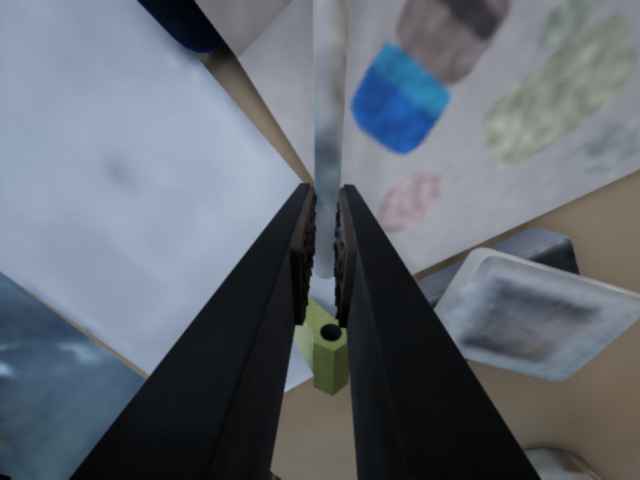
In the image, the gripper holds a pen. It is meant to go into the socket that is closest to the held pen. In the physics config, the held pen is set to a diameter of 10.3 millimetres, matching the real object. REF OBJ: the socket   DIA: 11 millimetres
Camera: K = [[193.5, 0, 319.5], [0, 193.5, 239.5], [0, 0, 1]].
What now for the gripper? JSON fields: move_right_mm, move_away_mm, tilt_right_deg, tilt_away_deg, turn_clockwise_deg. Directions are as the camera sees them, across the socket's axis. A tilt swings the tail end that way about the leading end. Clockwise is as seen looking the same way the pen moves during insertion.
{"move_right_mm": 3.3, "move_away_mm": 0.0, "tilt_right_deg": 0, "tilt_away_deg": 2, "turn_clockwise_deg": 0}
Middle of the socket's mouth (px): [331, 332]
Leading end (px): [325, 275]
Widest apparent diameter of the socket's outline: 20 px
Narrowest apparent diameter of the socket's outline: 16 px
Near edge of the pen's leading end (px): [325, 281]
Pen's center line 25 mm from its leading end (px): [326, 224]
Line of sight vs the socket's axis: 43°
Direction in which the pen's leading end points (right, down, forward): [-0.01, 0.92, 0.39]
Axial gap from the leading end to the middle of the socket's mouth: 35 mm
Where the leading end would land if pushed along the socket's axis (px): [324, 331]
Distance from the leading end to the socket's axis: 3 mm
